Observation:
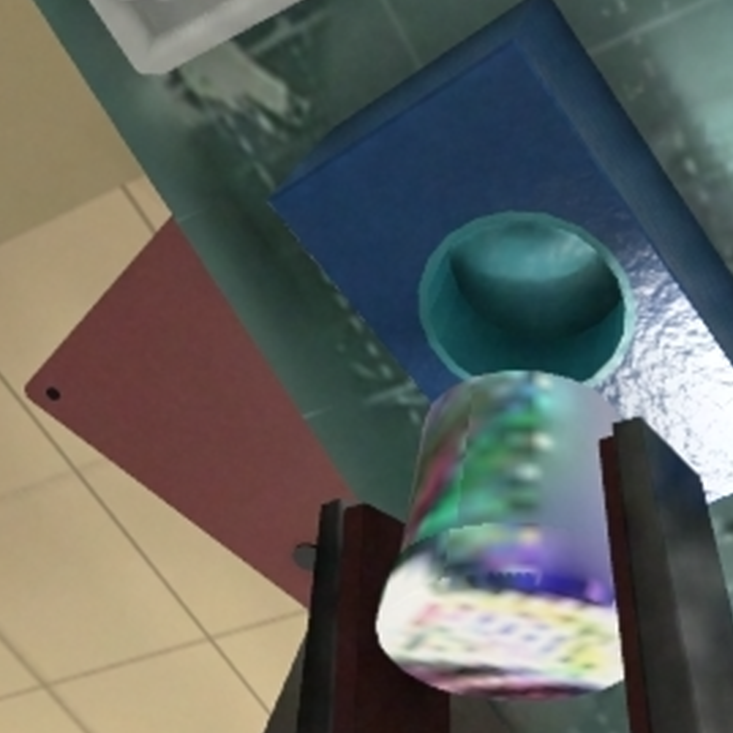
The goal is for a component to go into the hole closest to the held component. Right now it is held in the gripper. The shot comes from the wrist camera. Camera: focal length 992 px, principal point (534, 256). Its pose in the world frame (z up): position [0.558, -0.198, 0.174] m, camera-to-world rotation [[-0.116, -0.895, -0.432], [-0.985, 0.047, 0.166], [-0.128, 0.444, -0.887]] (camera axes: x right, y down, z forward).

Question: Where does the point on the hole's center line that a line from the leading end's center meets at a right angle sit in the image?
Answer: (503, 390)

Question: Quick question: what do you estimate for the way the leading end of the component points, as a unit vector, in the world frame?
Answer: [0.31, 0.06, -0.95]

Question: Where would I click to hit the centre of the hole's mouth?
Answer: (525, 311)

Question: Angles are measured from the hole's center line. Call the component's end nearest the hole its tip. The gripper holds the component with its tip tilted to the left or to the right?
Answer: The tip is tilted to the left.

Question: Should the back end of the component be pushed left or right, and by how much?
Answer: Left, 8.9°

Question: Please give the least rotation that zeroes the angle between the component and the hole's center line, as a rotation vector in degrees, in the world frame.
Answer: [-3, 18, 0]

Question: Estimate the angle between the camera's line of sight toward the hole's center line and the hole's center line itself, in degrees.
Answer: 30.8

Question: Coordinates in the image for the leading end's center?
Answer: (523, 433)

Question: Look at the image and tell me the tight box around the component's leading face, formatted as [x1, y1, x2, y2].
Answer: [424, 371, 622, 488]

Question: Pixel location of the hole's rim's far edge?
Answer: (506, 392)

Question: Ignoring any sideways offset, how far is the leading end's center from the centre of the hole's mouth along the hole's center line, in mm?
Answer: 22.2 mm

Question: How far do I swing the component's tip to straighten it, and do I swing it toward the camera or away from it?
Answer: 16.1°, away from the camera

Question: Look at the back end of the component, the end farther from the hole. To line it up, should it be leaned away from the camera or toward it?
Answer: Toward it

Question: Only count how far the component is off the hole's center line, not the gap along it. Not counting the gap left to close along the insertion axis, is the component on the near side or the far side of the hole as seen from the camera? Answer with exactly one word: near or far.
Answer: far

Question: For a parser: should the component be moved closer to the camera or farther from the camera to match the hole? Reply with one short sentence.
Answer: It should be moved closer to the camera.

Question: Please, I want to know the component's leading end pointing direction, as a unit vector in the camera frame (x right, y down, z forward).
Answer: [0.03, -0.70, 0.72]

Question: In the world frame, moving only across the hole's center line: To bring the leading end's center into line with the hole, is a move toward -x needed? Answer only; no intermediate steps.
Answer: No

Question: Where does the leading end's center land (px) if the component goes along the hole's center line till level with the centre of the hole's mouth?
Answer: (542, 350)

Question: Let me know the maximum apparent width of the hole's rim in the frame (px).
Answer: 198

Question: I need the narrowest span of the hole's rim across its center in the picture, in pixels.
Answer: 170

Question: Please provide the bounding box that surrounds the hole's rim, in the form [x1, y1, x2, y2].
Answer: [428, 221, 624, 394]
